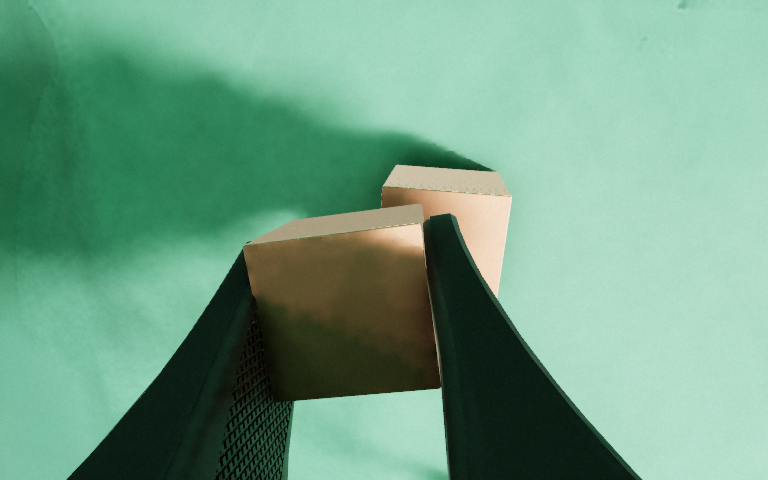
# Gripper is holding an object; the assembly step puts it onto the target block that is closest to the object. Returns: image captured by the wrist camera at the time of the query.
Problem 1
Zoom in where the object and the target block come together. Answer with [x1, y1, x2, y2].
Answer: [130, 70, 520, 460]
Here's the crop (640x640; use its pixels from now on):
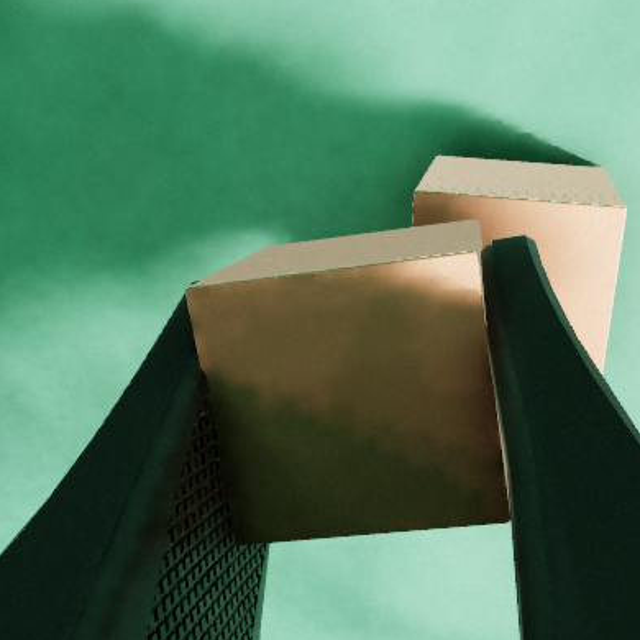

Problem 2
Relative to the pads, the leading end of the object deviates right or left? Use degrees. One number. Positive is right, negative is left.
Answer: 0

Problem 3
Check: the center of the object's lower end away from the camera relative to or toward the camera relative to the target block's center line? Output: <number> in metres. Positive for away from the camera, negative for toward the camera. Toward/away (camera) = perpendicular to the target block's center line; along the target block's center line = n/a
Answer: +0.007

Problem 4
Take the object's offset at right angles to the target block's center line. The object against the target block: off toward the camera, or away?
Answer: away

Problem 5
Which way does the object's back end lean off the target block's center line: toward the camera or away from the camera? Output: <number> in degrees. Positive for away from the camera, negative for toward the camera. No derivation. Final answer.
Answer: -9

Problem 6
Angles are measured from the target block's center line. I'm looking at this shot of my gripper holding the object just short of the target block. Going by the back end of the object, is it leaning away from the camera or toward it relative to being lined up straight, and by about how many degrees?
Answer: Toward the camera, 9°

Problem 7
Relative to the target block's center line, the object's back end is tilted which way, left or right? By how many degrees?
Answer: right, 1°

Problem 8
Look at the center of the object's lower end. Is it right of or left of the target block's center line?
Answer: left

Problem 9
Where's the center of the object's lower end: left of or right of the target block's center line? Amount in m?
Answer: left, 0.016 m

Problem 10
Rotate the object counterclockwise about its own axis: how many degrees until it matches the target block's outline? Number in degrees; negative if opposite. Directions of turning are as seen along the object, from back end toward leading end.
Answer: -12
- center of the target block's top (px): (509, 294)
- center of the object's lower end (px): (385, 333)
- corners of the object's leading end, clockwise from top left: (264, 246), (479, 218), (504, 420), (299, 440)
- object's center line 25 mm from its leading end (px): (356, 392)
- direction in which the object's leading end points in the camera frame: [0.09, -0.19, 0.98]
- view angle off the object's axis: 17°
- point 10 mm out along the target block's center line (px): (508, 320)
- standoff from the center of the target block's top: 0.009 m
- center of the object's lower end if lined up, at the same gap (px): (508, 317)
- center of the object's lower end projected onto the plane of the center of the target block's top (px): (395, 310)
